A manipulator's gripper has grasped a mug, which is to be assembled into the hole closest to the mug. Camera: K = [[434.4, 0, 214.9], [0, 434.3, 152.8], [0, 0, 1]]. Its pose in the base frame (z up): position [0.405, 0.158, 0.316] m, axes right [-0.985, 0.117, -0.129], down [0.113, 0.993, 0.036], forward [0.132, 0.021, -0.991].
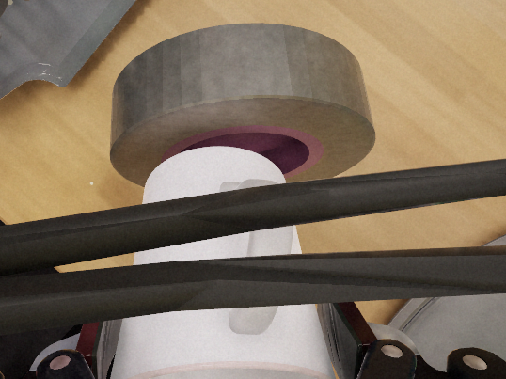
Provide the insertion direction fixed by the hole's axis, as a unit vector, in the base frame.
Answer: [0.00, -0.91, -0.41]

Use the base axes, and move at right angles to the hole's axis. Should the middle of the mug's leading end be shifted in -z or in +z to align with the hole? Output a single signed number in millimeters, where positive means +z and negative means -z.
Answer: -11.7

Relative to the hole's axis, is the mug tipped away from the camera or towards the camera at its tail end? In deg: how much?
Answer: Towards, 20°

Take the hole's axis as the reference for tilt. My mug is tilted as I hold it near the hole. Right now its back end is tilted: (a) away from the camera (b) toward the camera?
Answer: b

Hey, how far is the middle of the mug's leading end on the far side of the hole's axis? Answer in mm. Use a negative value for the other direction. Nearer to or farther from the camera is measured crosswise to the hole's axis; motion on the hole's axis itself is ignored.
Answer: -11.4

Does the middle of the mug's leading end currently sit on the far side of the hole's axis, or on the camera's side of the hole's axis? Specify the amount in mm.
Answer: Camera's side, 11.4 mm

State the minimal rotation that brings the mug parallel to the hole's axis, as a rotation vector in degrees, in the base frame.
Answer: [-20, 1, -2]

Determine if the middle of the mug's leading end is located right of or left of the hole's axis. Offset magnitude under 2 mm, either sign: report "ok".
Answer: Left

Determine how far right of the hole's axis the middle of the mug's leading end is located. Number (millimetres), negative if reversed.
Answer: -13.3

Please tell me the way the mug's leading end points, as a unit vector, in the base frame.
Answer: [0.04, -0.72, -0.70]
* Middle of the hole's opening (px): x=241, y=161
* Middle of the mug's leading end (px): x=215, y=194
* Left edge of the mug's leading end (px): x=145, y=199
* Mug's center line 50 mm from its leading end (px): x=220, y=301
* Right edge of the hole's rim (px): x=309, y=156
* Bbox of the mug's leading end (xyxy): [144, 145, 286, 232]
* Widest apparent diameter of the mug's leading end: 142 px
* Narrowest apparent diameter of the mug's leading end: 87 px
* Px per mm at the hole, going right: 2.0
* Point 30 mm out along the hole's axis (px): x=246, y=221
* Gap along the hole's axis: 19.4 mm
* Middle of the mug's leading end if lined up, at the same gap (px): x=244, y=199
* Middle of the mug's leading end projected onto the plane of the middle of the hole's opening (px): x=213, y=154
